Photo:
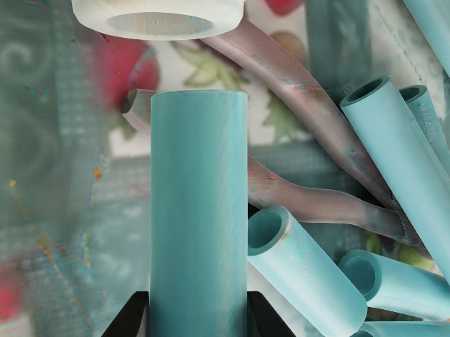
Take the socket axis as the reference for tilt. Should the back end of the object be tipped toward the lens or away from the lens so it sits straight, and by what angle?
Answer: Away from the lens, 3°
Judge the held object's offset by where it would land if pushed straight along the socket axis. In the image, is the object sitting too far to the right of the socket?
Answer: Yes
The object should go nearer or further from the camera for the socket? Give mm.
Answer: Nearer, 2 mm.
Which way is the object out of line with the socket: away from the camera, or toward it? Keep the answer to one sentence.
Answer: It is out of line away from the camera.
